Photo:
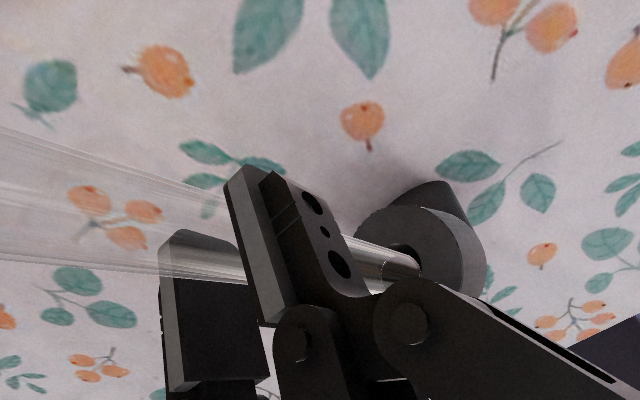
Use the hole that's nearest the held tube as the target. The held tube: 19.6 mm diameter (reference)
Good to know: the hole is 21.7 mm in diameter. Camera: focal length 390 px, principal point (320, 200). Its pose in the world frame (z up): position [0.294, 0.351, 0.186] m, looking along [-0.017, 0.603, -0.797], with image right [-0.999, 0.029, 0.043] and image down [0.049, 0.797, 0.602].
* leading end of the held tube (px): (400, 276)
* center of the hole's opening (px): (399, 266)
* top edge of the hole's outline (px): (395, 242)
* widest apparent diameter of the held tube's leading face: 46 px
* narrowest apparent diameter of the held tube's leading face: 42 px
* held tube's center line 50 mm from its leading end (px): (336, 263)
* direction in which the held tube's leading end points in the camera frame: [0.58, 0.24, 0.78]
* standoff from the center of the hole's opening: 0.0085 m
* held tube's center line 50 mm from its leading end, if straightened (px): (333, 284)
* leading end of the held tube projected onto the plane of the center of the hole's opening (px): (408, 275)
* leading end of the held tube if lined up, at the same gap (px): (390, 267)
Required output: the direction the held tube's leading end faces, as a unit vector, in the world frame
[-0.58, 0.68, -0.45]
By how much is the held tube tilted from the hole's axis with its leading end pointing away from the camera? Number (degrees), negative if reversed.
+2
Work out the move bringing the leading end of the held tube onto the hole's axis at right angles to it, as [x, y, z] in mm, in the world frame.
[3.3, -0.9, -4.7]
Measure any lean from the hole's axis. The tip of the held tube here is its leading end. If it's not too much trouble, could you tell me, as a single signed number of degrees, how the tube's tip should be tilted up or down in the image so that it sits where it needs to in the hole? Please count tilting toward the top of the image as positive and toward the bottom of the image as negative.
+8°
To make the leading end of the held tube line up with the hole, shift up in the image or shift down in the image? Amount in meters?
up, 0.0043 m
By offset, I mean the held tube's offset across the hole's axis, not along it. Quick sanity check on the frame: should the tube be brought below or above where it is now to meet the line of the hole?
Above
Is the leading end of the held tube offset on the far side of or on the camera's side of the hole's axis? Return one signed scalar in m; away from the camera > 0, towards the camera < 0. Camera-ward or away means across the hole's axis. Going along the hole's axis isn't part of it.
-0.0040
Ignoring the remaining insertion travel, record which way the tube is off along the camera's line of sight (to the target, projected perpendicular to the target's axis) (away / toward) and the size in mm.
Toward, 4.0 mm
